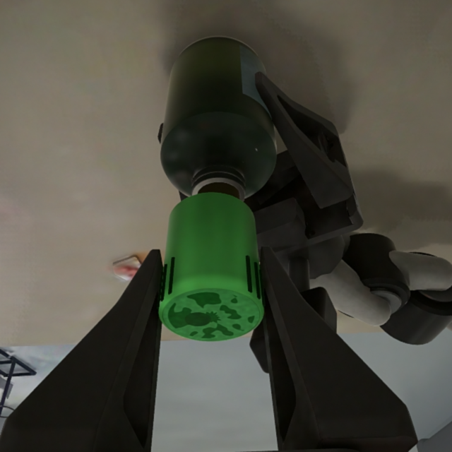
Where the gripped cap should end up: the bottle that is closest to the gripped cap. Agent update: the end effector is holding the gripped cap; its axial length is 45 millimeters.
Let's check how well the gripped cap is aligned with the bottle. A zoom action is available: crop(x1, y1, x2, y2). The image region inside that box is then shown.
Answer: crop(40, 90, 300, 350)
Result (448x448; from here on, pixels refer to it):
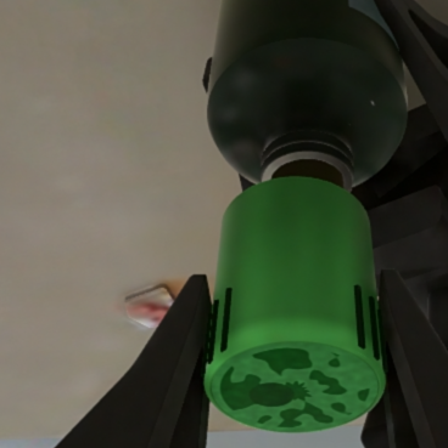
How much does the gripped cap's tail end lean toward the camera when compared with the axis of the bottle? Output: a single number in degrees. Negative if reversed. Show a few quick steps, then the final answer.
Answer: If it were straight, the gripped cap would be seen about 51° from end-on
It's seen about 46° from end-on
Its tail end leans 51 - 46 = 5° toward the camera, so its leading end points away from the camera
So: 5
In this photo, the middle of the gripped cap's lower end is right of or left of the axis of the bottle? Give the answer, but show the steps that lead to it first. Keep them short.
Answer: Leading end at [295, 231], bottle at [307, 186]
Gap along the axis ≈ 23.4 mm
Pushed straight on, it lands at [296, 163]
Its miss has a component of 10.7 px left
Scale that way ≈ 3.68 px/mm
Offset = 10.7 / 3.68 = 2.9 mm
So: Left
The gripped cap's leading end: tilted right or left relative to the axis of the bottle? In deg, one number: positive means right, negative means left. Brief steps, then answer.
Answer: Leading end at [295, 231]
30 mm back along its center line: [295, 329]
If it were straight, that would be at [294, 336]
The difference has a component of 1.1 px right
At about 4.59 px/mm, that's 1.1 / 4.59 = 0.2 mm
Its tail end leans asin(0.2 / 30) = 0° that way
So: 0
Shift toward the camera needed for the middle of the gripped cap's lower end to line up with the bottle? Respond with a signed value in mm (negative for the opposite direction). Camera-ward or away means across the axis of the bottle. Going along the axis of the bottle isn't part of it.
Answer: -8.8
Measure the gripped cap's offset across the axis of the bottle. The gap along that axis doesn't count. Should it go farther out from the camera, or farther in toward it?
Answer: Farther out from the camera, 8.8 mm.
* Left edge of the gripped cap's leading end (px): [221, 231]
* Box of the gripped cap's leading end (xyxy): [221, 175, 369, 279]
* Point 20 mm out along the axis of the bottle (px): [307, 242]
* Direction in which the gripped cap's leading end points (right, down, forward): [-0.02, -0.72, 0.70]
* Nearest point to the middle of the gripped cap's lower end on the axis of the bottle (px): [307, 253]
